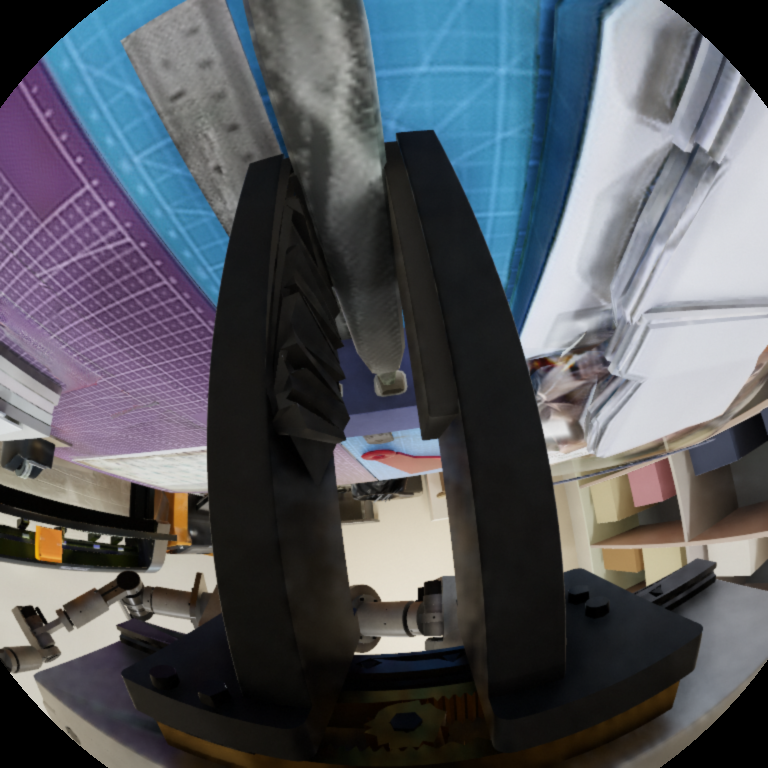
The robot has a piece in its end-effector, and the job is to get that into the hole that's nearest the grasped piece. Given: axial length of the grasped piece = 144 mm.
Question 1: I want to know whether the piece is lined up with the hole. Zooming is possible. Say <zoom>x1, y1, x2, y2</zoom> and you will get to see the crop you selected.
<zoom>330, 310, 470, 450</zoom>
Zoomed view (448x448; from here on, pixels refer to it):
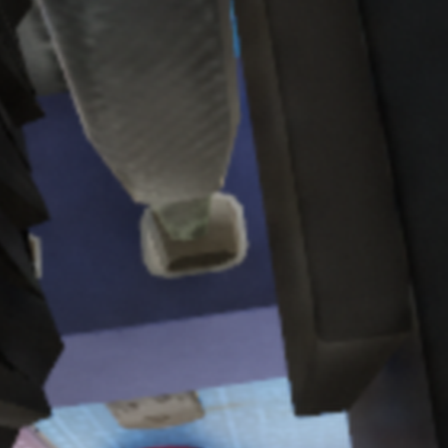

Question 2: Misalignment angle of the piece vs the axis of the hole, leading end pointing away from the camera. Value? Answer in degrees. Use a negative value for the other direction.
1

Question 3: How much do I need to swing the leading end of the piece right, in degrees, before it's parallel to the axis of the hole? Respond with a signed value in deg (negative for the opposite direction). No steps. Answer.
1

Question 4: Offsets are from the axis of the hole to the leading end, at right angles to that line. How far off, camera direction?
8.2 mm too close to the camera.

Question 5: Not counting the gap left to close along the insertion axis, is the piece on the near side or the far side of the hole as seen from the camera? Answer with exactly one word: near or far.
near

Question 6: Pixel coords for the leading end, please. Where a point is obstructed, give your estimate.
[189, 236]

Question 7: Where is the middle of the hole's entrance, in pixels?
[193, 234]

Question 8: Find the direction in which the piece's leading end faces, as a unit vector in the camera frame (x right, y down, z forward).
[0.11, 0.41, 0.91]

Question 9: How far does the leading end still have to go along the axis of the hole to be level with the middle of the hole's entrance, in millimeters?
16.7 mm

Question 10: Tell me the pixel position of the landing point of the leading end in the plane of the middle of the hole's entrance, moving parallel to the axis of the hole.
[204, 290]
